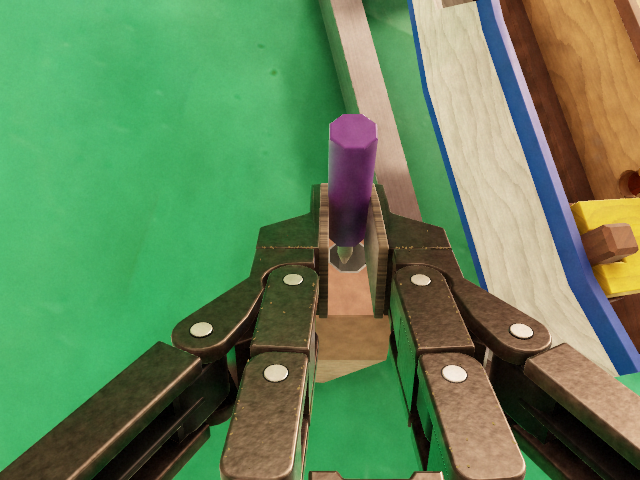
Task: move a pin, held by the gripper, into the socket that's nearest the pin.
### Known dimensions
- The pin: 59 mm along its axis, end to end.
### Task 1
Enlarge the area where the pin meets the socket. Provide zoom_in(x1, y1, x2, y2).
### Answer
zoom_in(240, 140, 470, 370)
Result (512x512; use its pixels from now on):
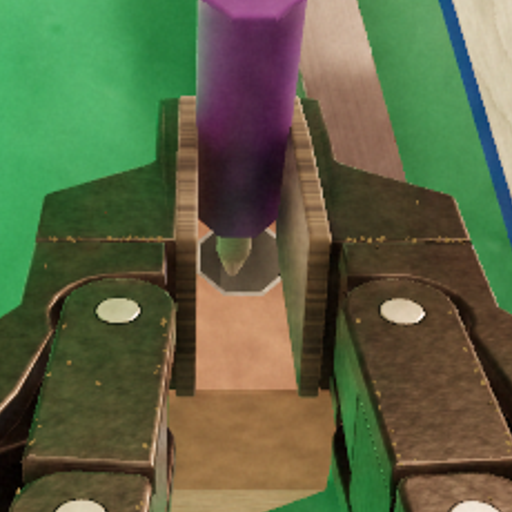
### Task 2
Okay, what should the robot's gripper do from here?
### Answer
Tilt the pin's back end 5.0 deg further from the camera, pivoting on its leading end. Move the pin 1 mm to the right and 11 mm further from the camera. Then slide it straight in.
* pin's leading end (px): x=232, y=270
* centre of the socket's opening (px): x=241, y=257
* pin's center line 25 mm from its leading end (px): x=239, y=167
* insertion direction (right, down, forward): [-0.01, 0.61, 0.79]
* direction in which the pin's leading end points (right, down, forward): [0.00, 0.54, 0.84]
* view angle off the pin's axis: 30.6 deg
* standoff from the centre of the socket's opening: 12 mm
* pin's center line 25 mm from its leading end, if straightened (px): x=239, y=154
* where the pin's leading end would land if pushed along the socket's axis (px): x=229, y=317
